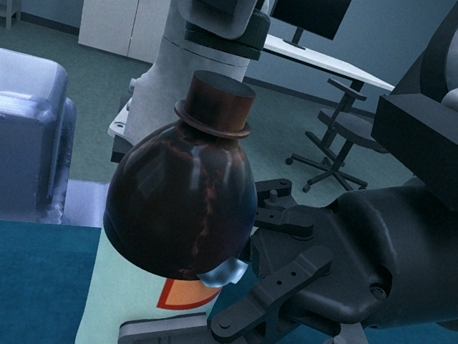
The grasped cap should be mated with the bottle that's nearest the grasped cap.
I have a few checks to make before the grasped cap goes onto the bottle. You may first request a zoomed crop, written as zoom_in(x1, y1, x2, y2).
zoom_in(120, 0, 300, 180)
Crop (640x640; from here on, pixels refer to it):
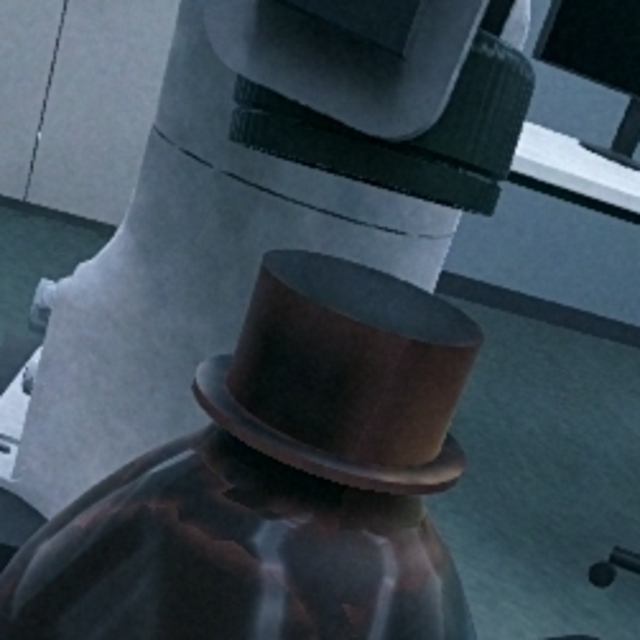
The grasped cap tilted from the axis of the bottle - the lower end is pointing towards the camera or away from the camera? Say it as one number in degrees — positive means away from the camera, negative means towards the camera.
-10
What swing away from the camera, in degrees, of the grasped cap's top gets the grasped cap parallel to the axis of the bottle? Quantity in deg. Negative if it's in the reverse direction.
-10
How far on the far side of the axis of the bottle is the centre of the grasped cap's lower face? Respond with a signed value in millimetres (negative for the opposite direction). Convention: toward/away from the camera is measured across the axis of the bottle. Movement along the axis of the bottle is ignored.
+1.5
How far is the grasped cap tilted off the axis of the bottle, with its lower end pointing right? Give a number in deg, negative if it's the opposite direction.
+5
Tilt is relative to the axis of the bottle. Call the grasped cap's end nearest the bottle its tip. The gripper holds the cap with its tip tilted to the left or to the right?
The tip is tilted to the right.
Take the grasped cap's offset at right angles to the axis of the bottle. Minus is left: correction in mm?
5.3 mm
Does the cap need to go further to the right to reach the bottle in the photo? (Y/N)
Y
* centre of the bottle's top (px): [375, 295]
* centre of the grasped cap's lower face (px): [361, 180]
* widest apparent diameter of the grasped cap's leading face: 275 px
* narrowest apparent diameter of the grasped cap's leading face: 7 px
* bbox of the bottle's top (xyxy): [262, 248, 484, 346]
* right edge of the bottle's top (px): [485, 336]
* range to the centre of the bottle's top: 13.6 cm
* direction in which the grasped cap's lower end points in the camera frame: [-0.26, 0.92, 0.30]
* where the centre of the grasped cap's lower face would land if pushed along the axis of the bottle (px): [329, 274]
